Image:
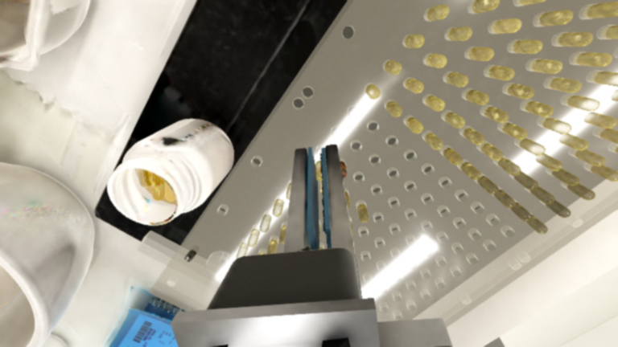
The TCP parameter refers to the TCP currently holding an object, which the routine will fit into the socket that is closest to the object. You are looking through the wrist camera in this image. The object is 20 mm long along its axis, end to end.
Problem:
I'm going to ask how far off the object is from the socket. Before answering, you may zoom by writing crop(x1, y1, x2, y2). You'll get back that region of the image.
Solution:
crop(270, 110, 370, 210)
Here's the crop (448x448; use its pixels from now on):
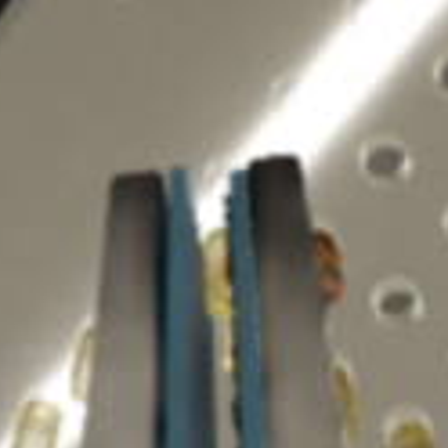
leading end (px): [224, 241]
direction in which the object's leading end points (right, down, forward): [0.05, -0.40, 0.92]
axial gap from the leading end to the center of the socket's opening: 12.9 mm
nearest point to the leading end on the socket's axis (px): [226, 224]
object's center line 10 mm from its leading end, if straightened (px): [223, 273]
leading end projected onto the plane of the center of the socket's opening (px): [225, 204]
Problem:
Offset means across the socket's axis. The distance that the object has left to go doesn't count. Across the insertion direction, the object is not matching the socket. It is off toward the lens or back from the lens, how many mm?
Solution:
Back from the lens, 2.4 mm.
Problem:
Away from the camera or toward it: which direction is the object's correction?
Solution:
Toward the camera.
